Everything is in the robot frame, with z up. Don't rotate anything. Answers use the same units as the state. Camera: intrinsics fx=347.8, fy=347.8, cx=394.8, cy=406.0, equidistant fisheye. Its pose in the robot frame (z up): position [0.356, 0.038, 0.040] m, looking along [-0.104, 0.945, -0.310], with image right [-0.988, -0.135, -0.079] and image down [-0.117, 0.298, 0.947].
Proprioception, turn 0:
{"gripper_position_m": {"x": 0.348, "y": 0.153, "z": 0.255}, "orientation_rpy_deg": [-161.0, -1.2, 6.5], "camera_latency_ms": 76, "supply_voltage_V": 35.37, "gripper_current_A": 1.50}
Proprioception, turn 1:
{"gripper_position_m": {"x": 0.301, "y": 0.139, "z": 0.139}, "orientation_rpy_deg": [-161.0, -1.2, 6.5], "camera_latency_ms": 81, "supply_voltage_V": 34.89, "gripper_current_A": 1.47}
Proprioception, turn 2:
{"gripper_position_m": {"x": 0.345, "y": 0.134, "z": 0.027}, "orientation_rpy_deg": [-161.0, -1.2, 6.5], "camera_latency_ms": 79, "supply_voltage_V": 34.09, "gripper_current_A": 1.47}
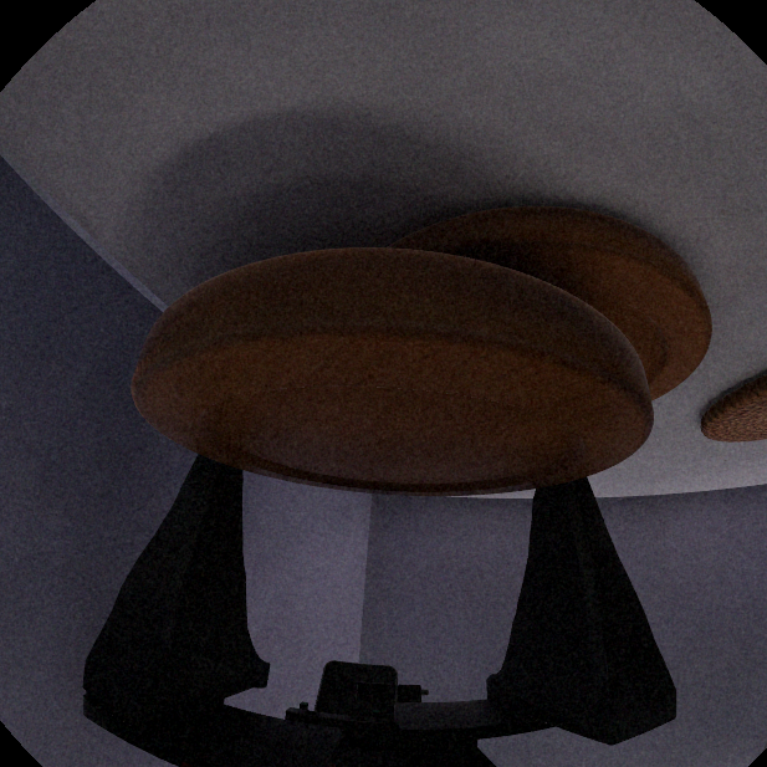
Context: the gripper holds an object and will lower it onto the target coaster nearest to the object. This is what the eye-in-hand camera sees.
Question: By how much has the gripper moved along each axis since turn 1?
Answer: {"x": 0.044, "y": -0.005, "z": -0.112}

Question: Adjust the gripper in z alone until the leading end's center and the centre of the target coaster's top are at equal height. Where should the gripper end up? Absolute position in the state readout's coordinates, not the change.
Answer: {"x": 0.345, "y": 0.134, "z": 0.011}
